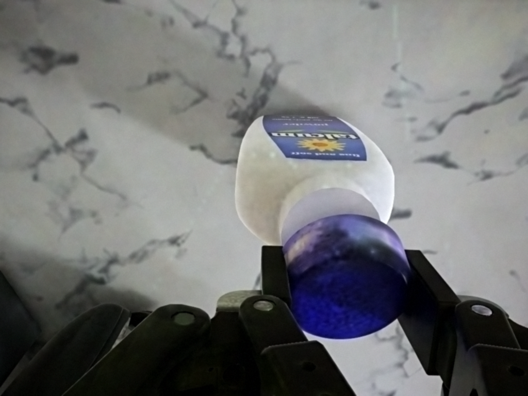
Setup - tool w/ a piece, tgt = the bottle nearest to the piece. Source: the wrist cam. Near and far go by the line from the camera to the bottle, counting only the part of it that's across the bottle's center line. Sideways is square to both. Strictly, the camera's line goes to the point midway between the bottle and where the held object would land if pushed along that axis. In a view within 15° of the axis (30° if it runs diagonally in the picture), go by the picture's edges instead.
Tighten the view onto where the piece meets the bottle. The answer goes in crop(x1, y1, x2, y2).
crop(240, 140, 440, 340)
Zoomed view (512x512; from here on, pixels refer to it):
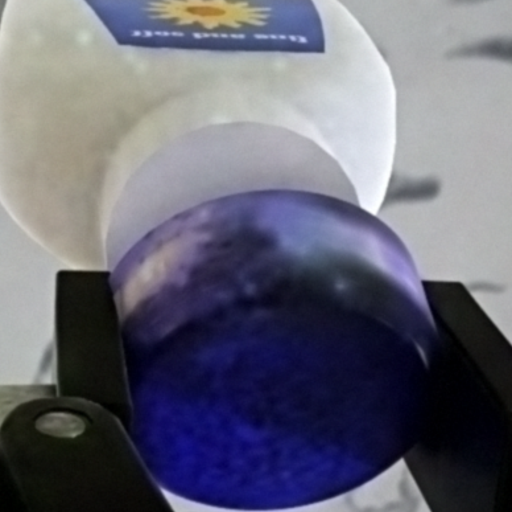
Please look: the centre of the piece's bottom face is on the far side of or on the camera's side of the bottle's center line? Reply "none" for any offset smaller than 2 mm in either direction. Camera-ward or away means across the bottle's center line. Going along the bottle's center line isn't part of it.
none
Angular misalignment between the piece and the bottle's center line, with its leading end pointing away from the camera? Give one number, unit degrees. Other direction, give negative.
-17.0
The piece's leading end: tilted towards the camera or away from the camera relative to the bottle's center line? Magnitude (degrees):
17.0° towards
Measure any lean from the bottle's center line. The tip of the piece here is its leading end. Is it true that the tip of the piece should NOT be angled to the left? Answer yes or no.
no
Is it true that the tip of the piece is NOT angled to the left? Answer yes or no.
yes
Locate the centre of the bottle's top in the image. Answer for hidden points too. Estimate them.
[235, 246]
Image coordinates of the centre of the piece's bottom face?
[257, 313]
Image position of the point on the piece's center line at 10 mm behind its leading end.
[268, 372]
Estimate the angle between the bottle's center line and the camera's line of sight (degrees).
24.0
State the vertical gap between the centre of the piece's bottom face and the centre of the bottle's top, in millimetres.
21
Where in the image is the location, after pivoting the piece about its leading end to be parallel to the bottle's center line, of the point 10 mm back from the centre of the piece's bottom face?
[271, 349]
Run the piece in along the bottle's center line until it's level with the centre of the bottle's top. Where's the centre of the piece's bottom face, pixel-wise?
[232, 250]
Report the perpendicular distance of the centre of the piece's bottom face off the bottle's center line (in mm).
1
